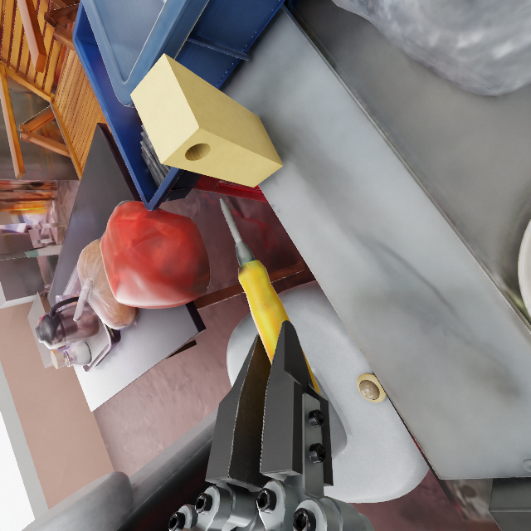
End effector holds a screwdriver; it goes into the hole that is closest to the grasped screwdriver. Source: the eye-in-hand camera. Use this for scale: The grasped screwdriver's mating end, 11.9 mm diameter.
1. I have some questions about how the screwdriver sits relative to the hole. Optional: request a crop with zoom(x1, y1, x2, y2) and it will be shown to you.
zoom(120, 110, 300, 290)
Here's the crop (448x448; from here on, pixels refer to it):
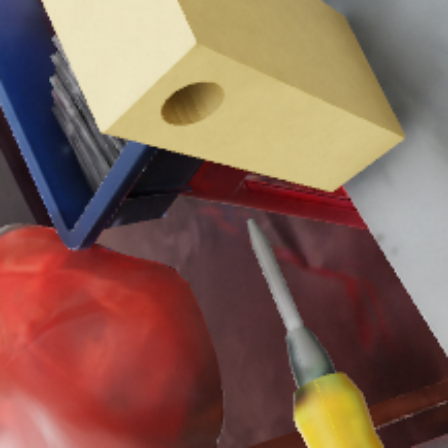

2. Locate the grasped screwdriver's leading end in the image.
(250, 220)

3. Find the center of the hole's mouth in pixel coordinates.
(193, 104)

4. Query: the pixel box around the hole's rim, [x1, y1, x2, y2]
[161, 81, 224, 125]

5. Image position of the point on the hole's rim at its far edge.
(200, 120)

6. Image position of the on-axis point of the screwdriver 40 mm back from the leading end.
(323, 394)

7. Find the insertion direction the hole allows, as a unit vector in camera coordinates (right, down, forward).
[-0.43, -0.89, 0.14]

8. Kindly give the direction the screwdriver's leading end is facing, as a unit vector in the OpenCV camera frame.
[-0.38, -0.89, 0.23]

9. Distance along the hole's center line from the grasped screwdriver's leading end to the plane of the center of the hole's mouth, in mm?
31.2 mm

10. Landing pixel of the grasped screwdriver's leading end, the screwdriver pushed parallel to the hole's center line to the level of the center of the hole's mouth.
(191, 93)

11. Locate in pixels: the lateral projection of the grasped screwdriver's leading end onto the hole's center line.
(251, 228)

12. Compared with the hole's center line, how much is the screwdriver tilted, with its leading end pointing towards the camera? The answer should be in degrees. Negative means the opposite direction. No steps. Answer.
-5

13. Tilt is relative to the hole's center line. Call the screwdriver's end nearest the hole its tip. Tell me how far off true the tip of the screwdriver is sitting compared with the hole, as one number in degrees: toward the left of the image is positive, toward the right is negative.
-2°

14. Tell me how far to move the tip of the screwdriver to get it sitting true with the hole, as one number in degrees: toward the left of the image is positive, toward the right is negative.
2°

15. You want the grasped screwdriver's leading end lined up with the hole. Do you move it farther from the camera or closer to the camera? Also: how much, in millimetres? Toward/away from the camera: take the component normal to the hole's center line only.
Farther, 4.0 mm

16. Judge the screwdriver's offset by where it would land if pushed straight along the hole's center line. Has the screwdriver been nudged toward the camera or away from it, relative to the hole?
Toward it

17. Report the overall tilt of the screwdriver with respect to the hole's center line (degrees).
6°
